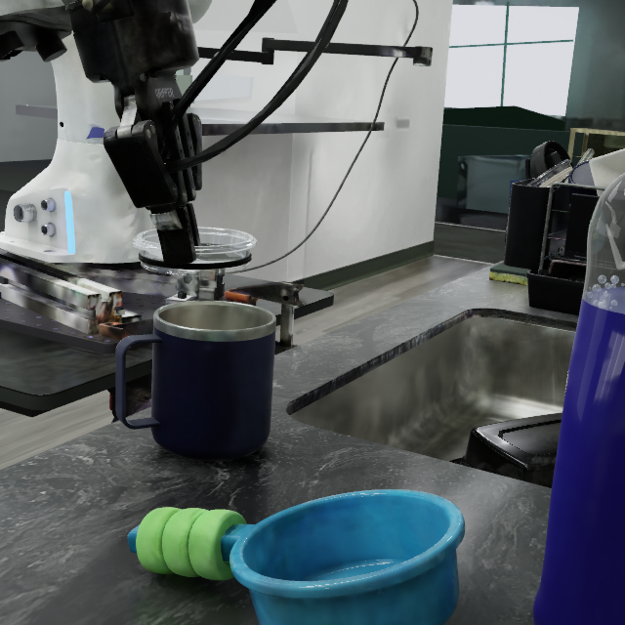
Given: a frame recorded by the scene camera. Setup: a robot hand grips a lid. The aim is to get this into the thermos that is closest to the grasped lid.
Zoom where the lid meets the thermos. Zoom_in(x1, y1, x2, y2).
zoom_in(80, 180, 320, 420)
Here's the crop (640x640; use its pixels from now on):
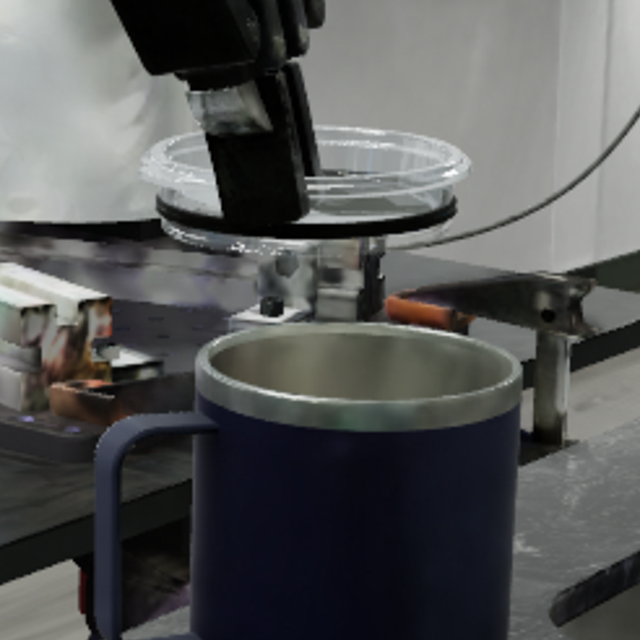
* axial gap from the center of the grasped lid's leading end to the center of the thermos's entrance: 33 mm
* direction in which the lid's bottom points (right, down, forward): [-0.03, 0.97, 0.25]
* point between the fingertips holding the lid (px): (275, 213)
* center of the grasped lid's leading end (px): (307, 230)
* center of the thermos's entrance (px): (361, 359)
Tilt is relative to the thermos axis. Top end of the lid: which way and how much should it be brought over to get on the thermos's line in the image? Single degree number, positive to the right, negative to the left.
1.9°
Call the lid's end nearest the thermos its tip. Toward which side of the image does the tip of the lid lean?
Right
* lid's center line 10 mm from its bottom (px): (307, 194)
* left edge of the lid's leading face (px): (162, 228)
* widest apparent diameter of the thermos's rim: 304 px
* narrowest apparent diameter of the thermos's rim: 75 px
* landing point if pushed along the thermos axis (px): (303, 345)
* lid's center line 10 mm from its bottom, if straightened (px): (308, 194)
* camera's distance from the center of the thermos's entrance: 68.3 cm
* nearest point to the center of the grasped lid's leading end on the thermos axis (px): (365, 242)
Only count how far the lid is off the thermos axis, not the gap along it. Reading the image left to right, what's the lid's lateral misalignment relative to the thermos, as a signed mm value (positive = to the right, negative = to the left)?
-16 mm
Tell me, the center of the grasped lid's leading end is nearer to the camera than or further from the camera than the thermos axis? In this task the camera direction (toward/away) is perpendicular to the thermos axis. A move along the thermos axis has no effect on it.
further
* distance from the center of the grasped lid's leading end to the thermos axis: 21 mm
